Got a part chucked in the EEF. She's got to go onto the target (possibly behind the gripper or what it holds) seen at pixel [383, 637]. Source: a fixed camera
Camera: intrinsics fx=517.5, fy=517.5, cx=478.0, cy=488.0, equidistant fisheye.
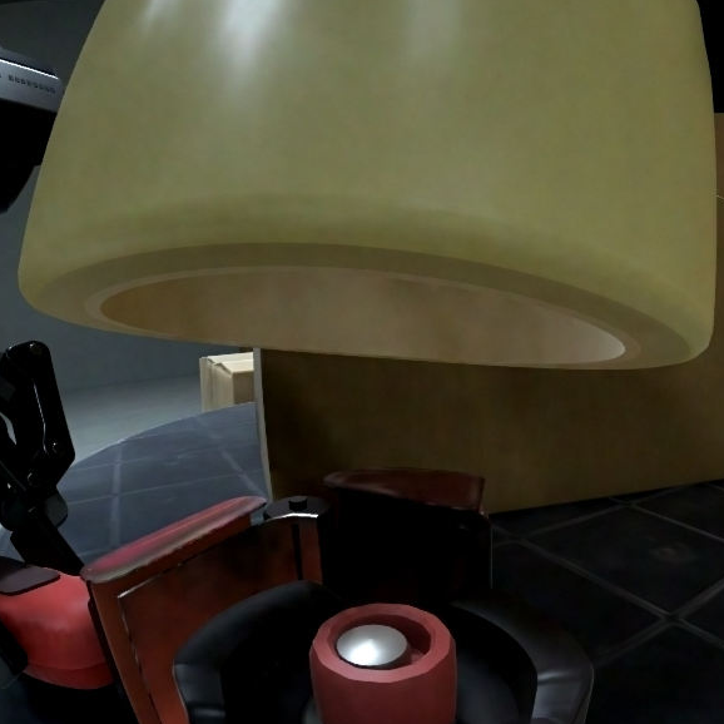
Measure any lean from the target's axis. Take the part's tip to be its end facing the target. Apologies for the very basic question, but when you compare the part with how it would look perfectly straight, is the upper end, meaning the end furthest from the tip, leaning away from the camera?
Yes

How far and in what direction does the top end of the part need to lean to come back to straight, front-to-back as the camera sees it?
9° toward the camera

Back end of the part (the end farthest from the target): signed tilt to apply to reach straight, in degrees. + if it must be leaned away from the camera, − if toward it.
-9°

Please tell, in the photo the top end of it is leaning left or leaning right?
right

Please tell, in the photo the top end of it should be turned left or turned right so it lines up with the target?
left

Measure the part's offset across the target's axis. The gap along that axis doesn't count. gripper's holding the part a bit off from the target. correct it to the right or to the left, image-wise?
to the right

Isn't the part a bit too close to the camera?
No

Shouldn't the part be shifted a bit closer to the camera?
Yes
